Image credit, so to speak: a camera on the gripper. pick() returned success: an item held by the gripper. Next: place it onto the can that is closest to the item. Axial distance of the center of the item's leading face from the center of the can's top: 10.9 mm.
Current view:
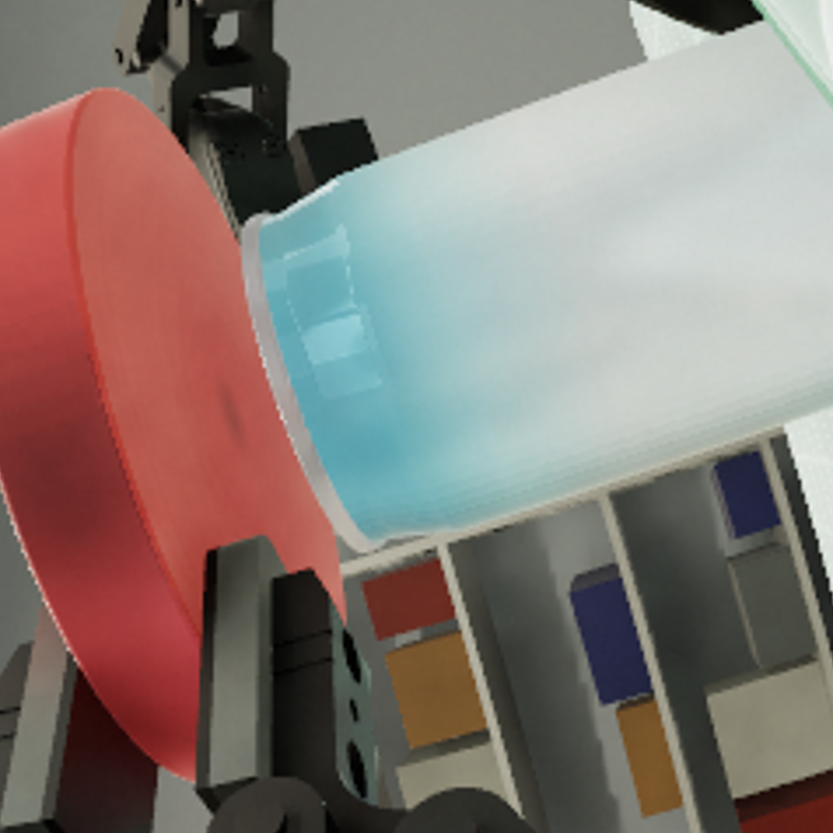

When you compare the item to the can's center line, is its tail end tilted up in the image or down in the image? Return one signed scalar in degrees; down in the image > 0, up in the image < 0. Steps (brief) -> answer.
Leading end at (232, 415)
10 mm back along its center line: (166, 436)
If it were straight, that would be at (166, 437)
The difference has a component of 1.3 px up in the image
At about 7.13 px/mm, that's 1.3 / 7.13 = 0.2 mm
Its tail end leans asin(0.2 / 10) = 1° that way, so its leading end points down in the image
Final answer: -1
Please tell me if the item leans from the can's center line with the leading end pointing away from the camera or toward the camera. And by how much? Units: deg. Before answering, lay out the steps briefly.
Leading end at (232, 415)
10 mm back along its center line: (166, 436)
If it were straight, that would be at (166, 437)
The difference has a component of 0.2 px toward the camera
At about 2.18 px/mm, that's 0.2 / 2.18 = 0.1 mm
Its tail end leans asin(0.1 / 10) = 1° that way, so its leading end points away from the camera
Final answer: away, 1°
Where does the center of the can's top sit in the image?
(311, 383)
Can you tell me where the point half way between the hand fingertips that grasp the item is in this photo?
(183, 654)
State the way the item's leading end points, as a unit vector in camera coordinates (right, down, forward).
[0.89, -0.30, -0.34]
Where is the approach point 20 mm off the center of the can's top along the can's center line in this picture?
(182, 428)
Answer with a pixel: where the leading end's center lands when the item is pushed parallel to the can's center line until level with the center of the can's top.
(305, 390)
